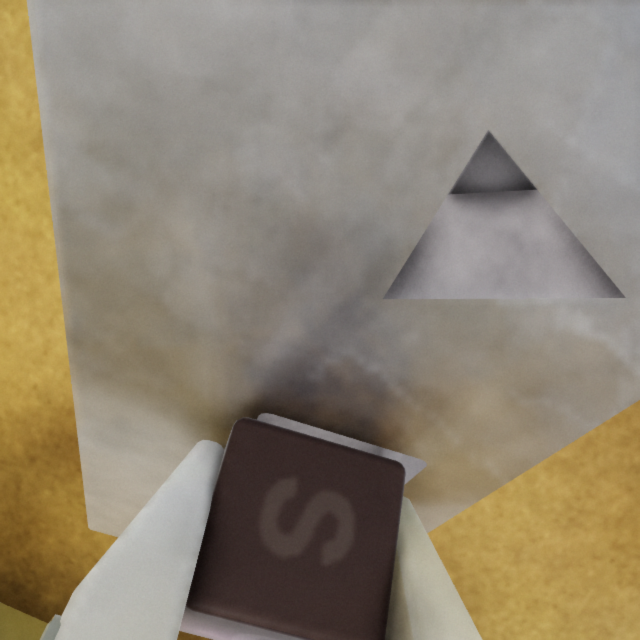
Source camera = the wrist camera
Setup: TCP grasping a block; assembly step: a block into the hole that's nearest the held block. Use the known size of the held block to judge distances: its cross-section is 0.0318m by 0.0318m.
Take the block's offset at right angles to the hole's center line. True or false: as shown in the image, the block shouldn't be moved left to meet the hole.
True
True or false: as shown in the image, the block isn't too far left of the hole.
False
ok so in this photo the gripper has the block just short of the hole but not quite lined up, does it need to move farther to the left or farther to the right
farther to the right
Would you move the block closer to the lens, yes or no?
No
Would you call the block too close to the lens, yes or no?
Yes
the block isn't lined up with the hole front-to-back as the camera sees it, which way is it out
forward, toward the camera
